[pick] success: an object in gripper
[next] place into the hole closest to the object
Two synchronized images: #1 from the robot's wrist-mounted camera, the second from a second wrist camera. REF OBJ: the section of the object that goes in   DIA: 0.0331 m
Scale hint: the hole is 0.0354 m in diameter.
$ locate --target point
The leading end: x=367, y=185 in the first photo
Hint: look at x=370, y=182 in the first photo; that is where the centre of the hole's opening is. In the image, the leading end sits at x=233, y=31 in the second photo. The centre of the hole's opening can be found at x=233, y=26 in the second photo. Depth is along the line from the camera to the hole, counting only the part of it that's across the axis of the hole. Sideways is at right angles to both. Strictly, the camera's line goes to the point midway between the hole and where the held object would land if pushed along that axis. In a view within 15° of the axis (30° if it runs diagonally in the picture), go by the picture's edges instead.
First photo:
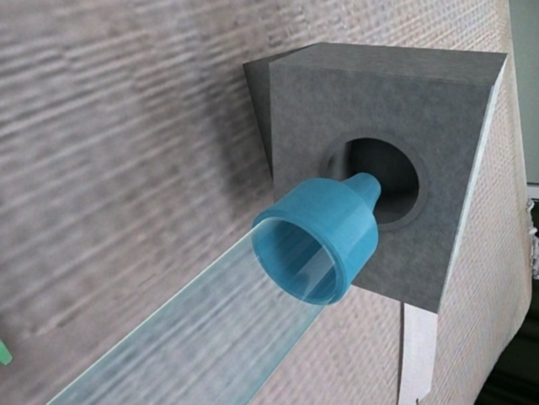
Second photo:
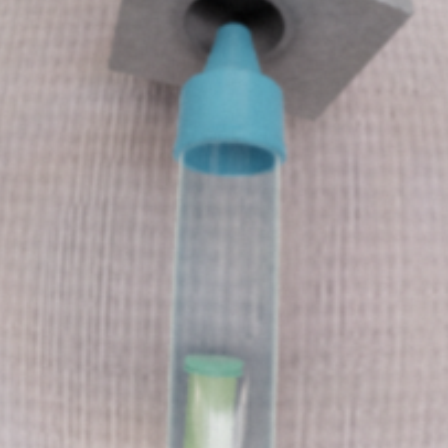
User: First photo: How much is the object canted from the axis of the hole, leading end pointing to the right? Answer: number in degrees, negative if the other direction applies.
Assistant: 4

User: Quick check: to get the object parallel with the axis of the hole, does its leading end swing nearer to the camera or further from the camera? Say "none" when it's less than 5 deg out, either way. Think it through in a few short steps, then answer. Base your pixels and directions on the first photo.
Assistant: If it were straight, the object would be seen about 32° from end-on
It's seen about 40° from end-on
Its back end leans 40 - 32 = 8° further from the camera, so its leading end points nearer to the camera
Answer: further
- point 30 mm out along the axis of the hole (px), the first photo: x=339, y=222
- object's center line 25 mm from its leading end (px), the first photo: x=333, y=220
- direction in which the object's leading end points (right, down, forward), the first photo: [0.61, -0.50, 0.62]
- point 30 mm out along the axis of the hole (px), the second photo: x=226, y=95
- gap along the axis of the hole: 1.7 mm
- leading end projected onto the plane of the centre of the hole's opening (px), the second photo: x=234, y=27
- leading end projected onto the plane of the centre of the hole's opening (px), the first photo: x=369, y=183
